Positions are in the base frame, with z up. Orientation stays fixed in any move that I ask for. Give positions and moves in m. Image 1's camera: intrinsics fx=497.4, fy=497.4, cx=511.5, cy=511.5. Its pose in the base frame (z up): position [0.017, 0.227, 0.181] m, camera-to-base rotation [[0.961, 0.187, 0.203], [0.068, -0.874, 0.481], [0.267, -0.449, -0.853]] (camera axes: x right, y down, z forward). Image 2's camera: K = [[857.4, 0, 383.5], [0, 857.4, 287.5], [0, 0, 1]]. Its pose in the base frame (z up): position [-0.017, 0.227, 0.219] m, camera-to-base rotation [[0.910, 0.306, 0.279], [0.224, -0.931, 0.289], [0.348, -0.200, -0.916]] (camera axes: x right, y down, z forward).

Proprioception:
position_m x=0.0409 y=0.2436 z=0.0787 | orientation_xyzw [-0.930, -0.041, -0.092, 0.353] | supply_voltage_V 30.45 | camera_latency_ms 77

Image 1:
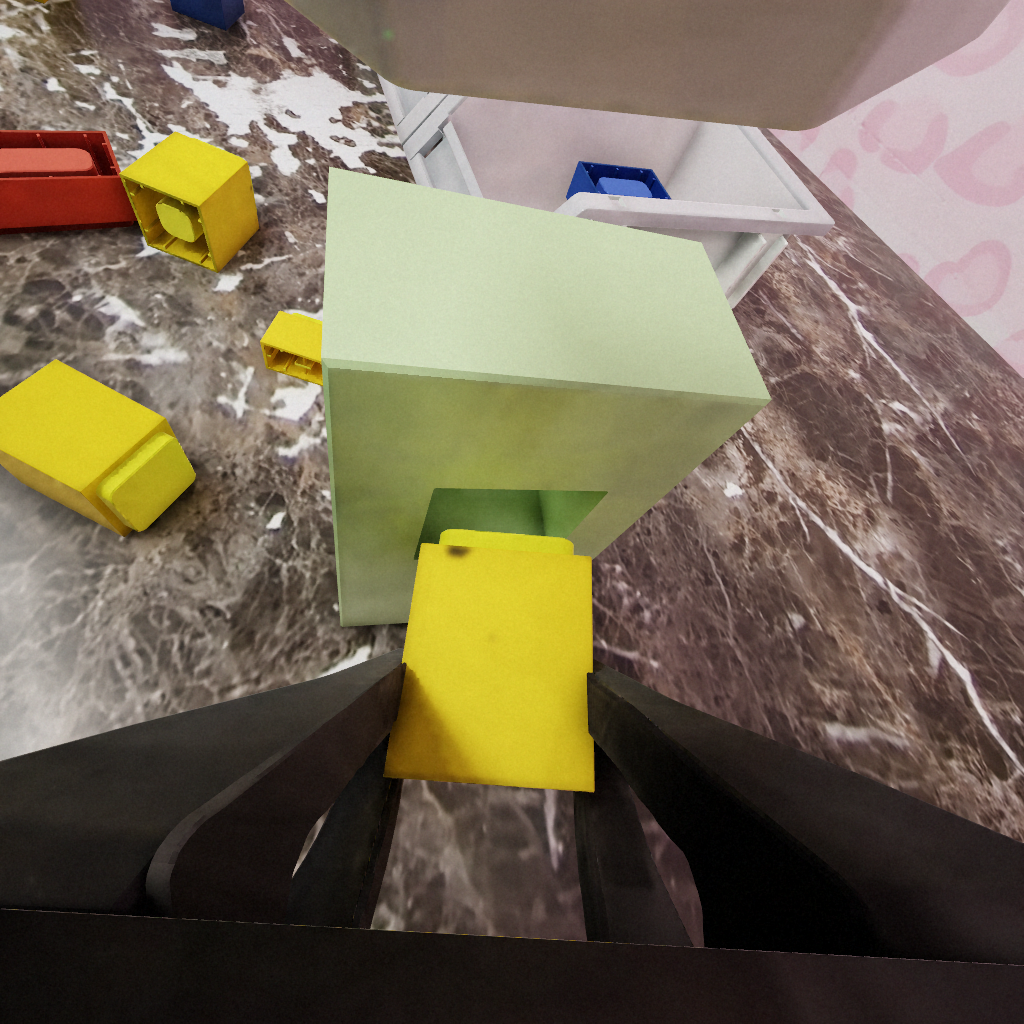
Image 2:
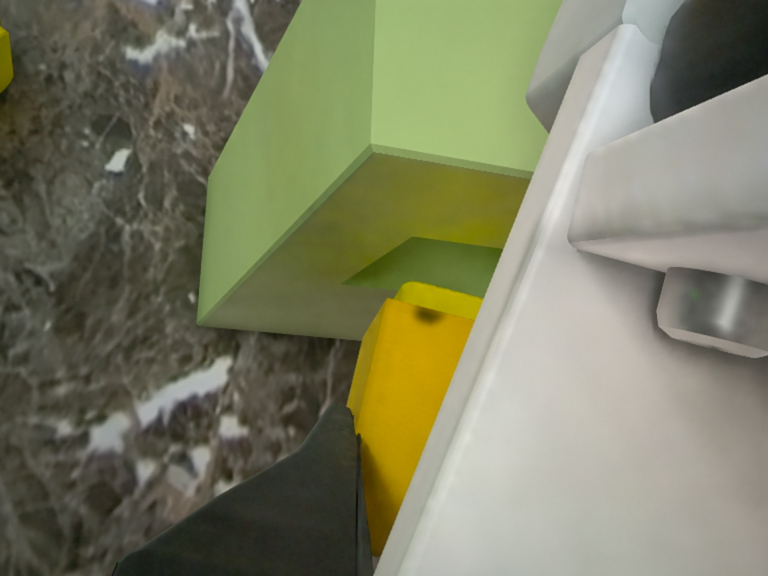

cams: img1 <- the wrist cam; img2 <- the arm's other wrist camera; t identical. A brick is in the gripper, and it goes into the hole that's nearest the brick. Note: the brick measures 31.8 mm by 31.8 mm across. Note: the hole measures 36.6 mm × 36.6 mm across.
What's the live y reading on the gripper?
0.2436 m
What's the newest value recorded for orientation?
[-0.930, -0.041, -0.092, 0.353]
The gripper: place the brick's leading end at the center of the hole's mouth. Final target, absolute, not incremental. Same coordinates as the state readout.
x=0.0402 y=0.2518 z=0.0765
